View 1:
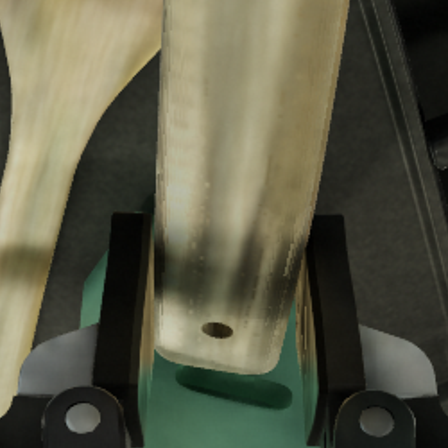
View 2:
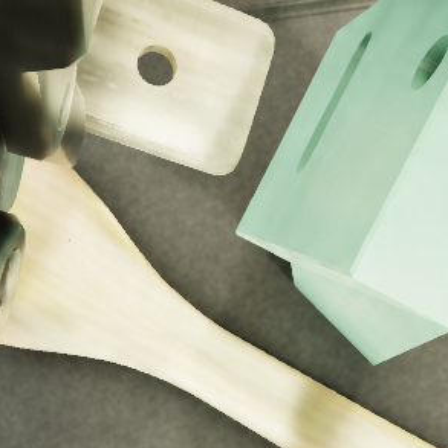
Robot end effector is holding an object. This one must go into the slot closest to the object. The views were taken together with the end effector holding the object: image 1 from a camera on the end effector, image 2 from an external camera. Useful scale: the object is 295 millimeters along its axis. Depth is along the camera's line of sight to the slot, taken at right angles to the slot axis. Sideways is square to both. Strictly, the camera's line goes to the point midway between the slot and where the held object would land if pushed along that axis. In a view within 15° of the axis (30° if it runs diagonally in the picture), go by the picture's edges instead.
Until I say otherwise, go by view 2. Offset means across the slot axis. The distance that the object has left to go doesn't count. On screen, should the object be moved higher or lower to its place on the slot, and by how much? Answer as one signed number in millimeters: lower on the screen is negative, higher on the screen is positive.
+7.0 mm
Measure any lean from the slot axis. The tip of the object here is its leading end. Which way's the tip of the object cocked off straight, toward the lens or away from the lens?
Away
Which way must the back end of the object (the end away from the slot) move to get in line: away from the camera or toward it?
Away from the camera
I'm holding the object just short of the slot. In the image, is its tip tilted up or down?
Up
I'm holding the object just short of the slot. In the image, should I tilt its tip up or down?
Down
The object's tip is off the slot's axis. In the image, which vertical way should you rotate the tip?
Down
